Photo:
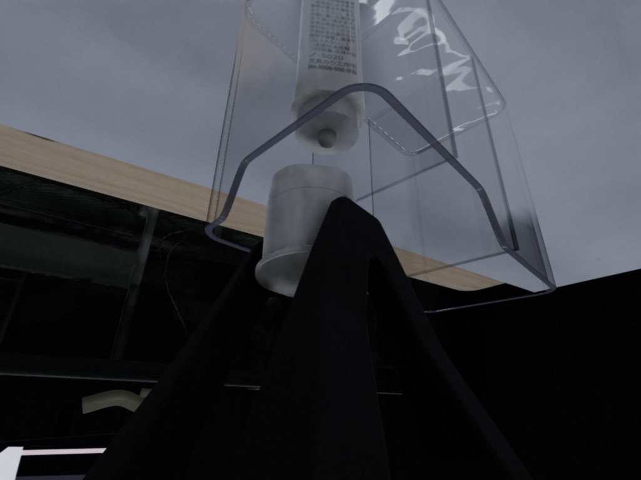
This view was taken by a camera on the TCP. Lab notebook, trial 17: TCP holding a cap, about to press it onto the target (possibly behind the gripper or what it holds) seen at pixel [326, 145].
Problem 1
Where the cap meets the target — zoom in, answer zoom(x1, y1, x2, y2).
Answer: zoom(220, 110, 380, 270)
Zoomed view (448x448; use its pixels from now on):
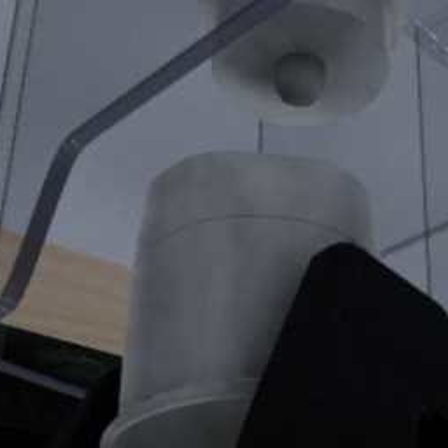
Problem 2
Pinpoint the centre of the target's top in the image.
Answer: (299, 98)
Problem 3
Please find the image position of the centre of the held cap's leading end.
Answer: (256, 230)
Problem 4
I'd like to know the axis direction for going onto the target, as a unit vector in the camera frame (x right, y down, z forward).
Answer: [0.02, -0.91, 0.42]
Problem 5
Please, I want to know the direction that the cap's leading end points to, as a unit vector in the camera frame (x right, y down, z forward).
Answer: [-0.02, -0.86, 0.51]
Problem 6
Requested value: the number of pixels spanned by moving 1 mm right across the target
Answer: 9.5
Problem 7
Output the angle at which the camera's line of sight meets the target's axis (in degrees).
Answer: 51 deg
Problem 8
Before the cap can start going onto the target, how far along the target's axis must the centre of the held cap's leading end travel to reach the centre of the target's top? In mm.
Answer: 16.1 mm
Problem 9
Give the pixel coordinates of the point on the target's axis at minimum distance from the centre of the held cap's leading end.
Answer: (297, 228)
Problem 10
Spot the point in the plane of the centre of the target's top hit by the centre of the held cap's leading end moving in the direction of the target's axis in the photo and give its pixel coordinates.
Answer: (260, 100)
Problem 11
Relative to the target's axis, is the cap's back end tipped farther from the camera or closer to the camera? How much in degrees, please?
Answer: Closer, 6 deg
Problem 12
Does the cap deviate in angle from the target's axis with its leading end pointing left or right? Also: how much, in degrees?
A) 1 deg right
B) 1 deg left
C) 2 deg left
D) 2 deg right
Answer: C
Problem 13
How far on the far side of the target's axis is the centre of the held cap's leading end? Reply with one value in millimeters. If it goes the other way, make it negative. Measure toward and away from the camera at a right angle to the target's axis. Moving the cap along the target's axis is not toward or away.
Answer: 0.4
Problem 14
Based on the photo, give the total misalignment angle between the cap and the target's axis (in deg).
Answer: 6 deg
